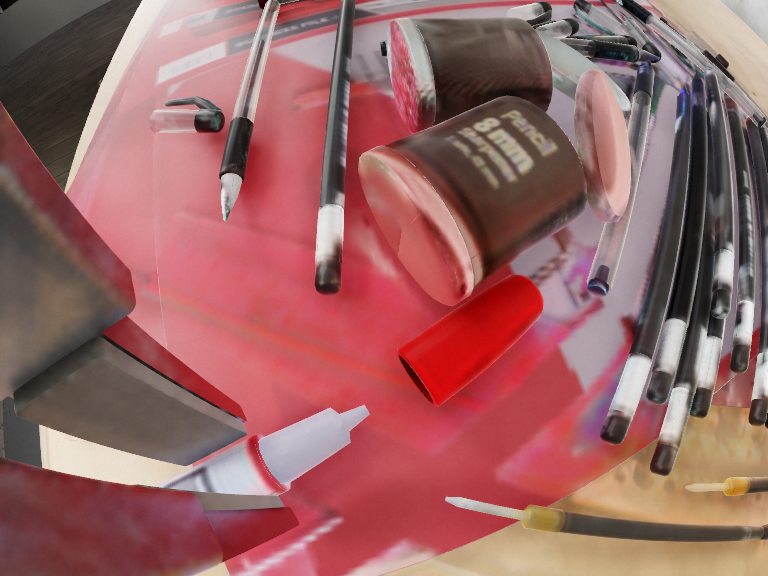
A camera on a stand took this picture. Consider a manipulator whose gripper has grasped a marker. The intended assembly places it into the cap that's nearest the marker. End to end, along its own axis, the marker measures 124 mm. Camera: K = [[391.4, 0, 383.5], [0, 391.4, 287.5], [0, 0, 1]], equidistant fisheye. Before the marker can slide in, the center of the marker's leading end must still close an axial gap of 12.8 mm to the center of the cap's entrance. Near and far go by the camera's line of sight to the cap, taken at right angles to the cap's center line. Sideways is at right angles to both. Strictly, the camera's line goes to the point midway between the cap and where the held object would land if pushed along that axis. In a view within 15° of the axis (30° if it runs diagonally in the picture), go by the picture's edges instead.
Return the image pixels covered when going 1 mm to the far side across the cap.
0.5

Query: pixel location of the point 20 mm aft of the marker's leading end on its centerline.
(289, 452)

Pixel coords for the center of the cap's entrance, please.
(415, 379)

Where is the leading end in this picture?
(367, 409)

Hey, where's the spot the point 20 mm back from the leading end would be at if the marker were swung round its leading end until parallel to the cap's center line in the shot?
(292, 457)

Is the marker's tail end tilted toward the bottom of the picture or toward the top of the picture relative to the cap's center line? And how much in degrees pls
4° up

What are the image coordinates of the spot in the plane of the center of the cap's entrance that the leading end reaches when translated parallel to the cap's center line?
(414, 376)

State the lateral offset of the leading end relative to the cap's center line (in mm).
1.9
